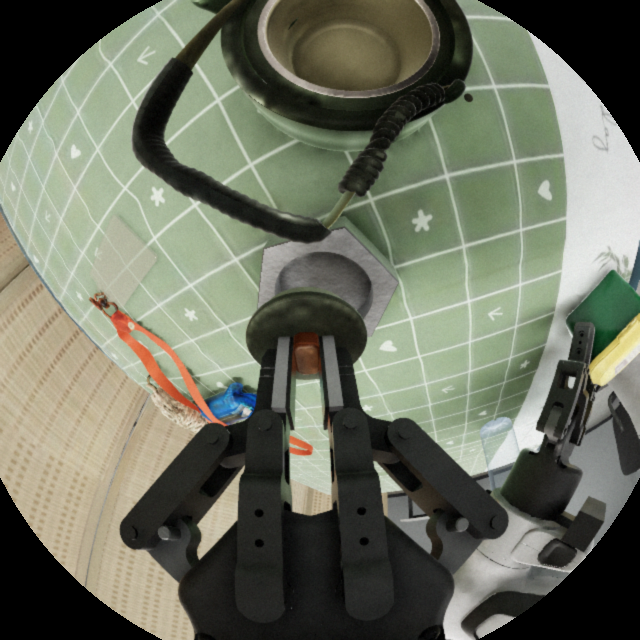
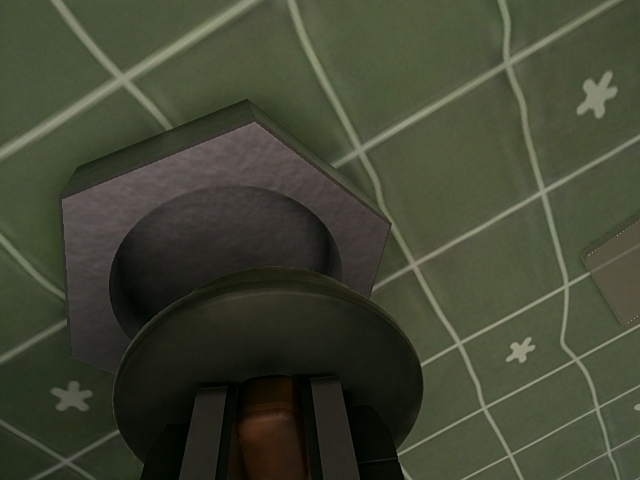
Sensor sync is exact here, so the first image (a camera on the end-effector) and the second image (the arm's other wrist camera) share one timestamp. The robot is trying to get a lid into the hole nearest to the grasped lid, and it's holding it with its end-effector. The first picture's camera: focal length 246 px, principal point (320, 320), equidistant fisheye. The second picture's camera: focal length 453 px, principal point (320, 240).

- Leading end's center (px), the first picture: (306, 325)
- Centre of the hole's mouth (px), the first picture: (323, 297)
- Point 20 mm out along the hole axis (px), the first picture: (320, 318)
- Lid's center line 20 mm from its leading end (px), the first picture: (306, 355)
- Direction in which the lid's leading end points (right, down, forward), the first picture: [-0.05, -0.67, 0.75]
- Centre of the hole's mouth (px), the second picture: (232, 290)
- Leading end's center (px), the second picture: (273, 360)
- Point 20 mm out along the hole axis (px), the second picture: (238, 341)
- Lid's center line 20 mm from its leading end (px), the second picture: (274, 439)
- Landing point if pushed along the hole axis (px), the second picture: (259, 289)
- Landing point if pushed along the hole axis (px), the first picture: (311, 295)

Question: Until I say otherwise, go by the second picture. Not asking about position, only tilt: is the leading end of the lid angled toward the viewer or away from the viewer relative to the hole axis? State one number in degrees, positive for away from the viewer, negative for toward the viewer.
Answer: 1

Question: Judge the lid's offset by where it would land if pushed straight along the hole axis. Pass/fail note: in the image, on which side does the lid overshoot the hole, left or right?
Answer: Right

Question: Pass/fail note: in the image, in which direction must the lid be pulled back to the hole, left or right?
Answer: Left

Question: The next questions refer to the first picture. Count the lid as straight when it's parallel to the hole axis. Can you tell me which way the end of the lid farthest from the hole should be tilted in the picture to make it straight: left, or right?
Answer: Left
